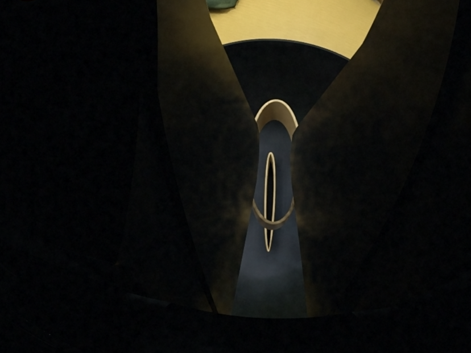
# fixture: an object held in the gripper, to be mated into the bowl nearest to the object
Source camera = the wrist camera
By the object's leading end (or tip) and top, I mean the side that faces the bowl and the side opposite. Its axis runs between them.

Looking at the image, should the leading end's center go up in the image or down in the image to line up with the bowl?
down
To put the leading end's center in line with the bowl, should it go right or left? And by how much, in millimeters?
0.6 mm left
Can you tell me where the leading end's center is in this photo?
(273, 170)
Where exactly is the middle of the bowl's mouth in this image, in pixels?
(271, 187)
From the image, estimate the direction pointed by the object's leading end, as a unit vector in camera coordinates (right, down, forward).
[0.00, 0.47, 0.88]
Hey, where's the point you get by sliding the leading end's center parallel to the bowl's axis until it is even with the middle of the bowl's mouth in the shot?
(273, 171)
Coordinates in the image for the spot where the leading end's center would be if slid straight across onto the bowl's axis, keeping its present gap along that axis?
(272, 185)
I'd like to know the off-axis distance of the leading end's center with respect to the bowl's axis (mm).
7.0
